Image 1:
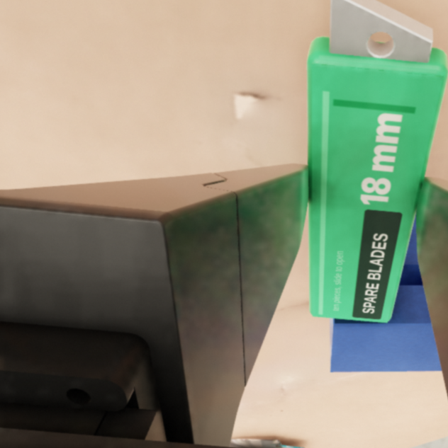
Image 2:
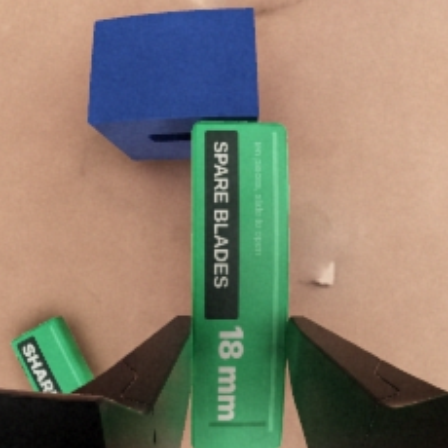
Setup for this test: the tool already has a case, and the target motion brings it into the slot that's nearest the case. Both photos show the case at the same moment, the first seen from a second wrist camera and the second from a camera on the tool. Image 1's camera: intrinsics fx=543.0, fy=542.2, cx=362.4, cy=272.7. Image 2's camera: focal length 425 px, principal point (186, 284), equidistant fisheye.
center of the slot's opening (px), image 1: (393, 274)
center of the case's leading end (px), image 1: (350, 311)
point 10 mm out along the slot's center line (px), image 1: (397, 257)
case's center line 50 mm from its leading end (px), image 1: (362, 206)
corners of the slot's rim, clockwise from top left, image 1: (353, 264), (430, 264), (433, 285), (354, 285)
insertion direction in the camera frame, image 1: [-0.08, 0.58, 0.81]
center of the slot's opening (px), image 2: (191, 136)
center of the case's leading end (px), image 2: (239, 124)
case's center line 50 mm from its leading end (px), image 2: (239, 304)
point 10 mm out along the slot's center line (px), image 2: (191, 167)
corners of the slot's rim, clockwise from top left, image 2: (146, 134), (233, 131), (234, 139), (152, 142)
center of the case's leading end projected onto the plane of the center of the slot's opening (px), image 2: (239, 120)
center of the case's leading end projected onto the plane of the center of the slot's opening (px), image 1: (350, 313)
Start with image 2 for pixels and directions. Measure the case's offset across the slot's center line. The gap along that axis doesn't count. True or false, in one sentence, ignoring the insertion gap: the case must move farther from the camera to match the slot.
True, it must move farther from the camera.
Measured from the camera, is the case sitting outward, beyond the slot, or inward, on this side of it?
Inward
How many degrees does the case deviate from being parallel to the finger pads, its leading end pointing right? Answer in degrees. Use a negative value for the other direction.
-0.2
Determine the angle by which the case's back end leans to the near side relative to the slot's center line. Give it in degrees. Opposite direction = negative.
0.4
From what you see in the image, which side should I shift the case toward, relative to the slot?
The left
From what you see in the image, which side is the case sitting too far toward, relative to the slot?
The right
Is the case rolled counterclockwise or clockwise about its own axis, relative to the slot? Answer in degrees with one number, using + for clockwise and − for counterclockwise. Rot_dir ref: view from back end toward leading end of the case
5.6
